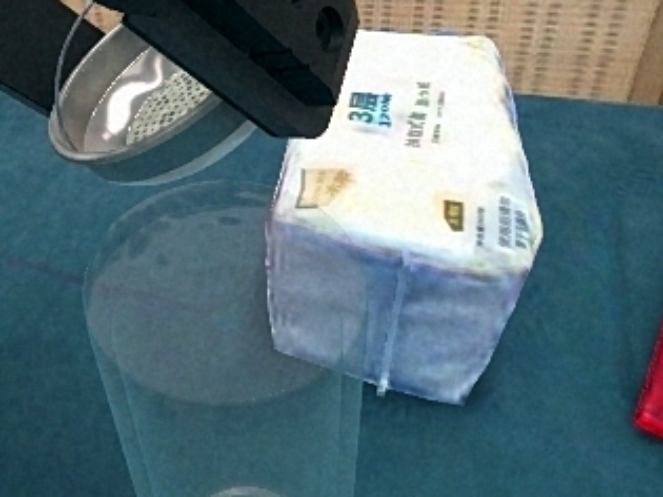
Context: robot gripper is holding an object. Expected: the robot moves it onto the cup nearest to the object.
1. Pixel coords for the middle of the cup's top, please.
(218, 270)
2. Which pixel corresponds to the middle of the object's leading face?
(198, 109)
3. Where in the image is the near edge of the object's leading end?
(206, 175)
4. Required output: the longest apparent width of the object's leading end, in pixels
201 px
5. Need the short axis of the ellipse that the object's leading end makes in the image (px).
106 px
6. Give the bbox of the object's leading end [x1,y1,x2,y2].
[117, 40, 290, 188]
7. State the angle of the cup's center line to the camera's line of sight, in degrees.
41°
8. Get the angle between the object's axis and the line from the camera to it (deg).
59°
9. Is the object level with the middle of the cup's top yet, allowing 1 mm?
No
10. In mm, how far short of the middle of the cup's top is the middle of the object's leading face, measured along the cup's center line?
46.6 mm
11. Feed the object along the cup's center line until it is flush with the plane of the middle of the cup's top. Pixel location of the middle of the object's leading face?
(216, 270)
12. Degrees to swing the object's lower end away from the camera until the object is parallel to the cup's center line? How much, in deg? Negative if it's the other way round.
-1
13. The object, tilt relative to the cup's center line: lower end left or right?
Right
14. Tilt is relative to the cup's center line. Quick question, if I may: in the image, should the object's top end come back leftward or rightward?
It should come back 27° rightward.
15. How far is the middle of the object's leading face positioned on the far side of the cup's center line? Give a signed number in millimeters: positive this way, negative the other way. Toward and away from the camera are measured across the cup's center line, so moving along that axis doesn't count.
0.1
